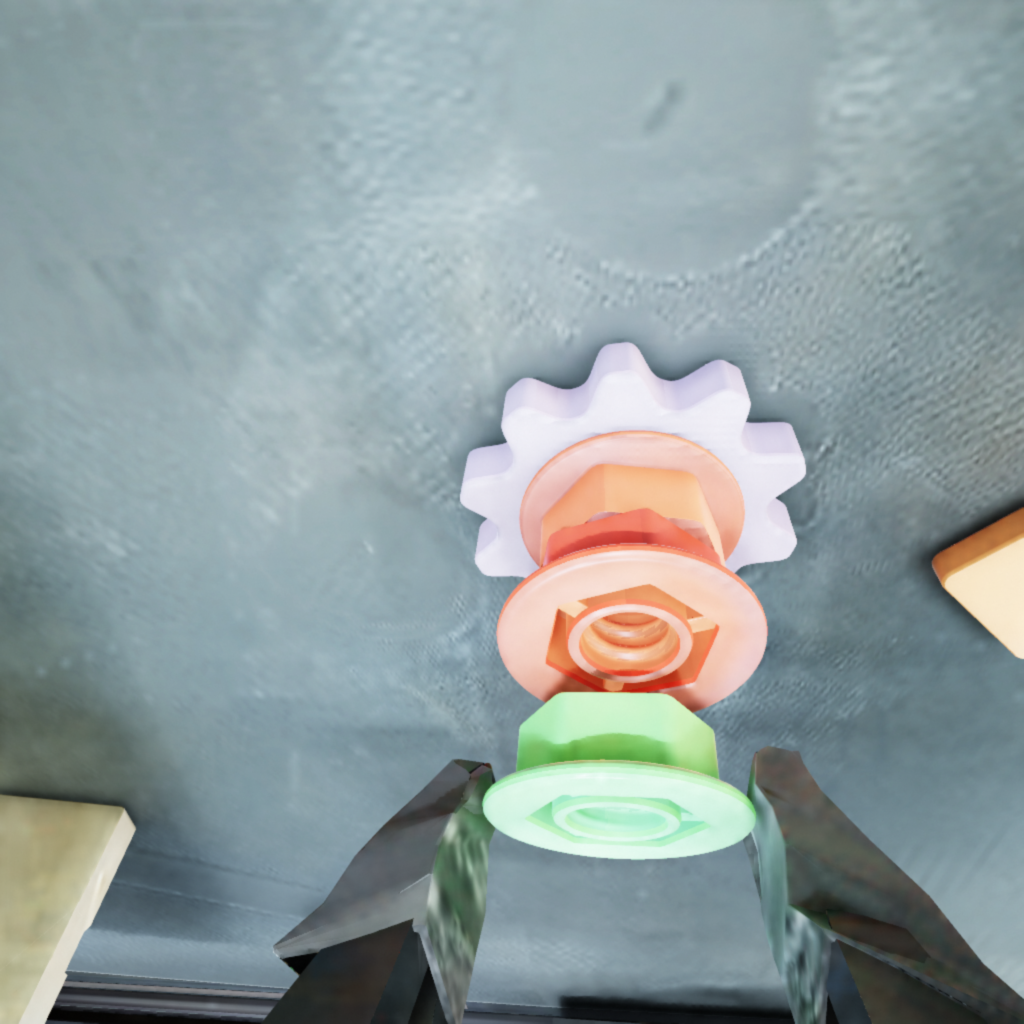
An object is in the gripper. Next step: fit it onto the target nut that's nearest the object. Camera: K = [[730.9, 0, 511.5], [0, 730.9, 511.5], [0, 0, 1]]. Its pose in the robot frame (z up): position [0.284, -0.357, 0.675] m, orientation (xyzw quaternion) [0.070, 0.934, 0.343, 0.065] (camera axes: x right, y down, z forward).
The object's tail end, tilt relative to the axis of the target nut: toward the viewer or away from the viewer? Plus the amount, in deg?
away, 10.3°

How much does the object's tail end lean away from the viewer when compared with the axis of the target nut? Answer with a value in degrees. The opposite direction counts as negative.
10.3

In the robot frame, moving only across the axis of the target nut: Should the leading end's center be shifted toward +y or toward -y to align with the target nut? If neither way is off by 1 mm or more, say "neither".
-y

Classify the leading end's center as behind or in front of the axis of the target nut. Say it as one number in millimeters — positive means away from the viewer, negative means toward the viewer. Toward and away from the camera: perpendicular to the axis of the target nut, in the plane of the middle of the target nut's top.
13.2

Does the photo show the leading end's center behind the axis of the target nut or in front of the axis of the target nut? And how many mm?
behind, 13.2 mm

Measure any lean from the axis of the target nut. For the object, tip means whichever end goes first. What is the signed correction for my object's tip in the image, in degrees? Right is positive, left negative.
-1.5°

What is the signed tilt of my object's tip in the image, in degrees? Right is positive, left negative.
1.5°

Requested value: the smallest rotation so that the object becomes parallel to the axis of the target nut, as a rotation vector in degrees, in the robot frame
[10, -2, 0]

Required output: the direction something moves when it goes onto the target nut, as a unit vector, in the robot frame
[0.00, 0.00, -1.00]

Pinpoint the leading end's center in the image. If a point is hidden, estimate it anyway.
(614, 729)

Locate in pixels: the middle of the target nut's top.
(629, 649)

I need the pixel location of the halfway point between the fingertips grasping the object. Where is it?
(613, 766)

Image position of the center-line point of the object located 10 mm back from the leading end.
(615, 803)

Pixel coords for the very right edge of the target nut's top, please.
(769, 646)

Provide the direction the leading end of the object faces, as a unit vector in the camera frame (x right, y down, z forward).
[0.08, -0.78, 0.63]

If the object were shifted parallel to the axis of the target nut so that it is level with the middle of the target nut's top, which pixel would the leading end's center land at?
(614, 709)

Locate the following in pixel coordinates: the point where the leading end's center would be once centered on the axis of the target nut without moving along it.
(630, 670)

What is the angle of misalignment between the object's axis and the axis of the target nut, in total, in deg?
10.4°
